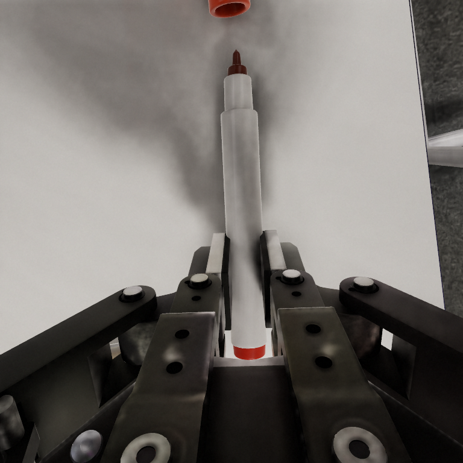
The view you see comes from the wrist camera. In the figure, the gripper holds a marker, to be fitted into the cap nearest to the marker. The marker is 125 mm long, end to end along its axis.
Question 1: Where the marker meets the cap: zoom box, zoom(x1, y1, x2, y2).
zoom(180, 0, 320, 140)
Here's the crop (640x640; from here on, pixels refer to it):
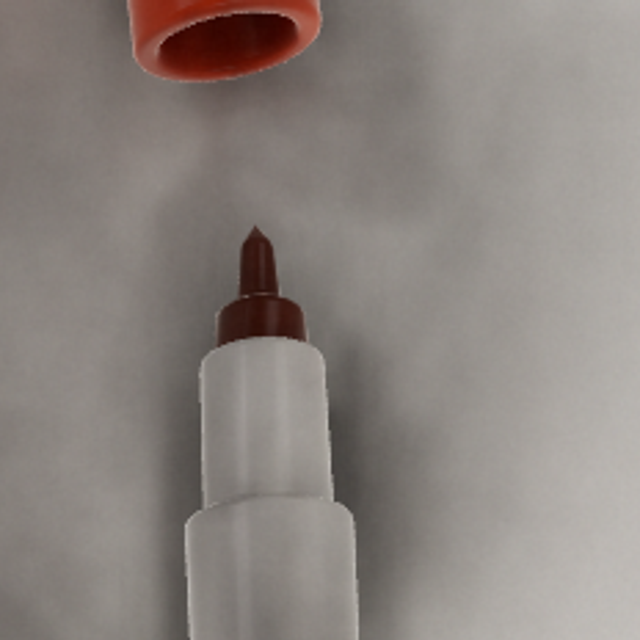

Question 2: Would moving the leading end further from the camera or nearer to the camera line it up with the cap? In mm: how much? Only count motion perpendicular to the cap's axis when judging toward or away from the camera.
further, 0.5 mm

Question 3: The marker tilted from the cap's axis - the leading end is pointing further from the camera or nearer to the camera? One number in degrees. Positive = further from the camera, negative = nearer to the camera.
+13

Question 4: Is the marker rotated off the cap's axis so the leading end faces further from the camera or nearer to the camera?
further

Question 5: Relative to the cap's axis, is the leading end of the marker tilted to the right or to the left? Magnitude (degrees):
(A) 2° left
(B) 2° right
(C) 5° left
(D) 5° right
D

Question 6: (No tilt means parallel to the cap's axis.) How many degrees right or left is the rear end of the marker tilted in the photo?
5° left.
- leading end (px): (255, 224)
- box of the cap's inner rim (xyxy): [160, 15, 296, 74]
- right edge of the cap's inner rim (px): (297, 33)
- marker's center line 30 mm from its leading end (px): (270, 565)
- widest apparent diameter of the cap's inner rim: 138 px
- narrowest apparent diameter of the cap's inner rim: 54 px
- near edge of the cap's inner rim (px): (224, 17)
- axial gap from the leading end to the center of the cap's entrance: 14.3 mm
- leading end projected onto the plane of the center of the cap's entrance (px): (232, 43)
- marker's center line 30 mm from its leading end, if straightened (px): (301, 574)
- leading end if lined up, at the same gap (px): (251, 226)
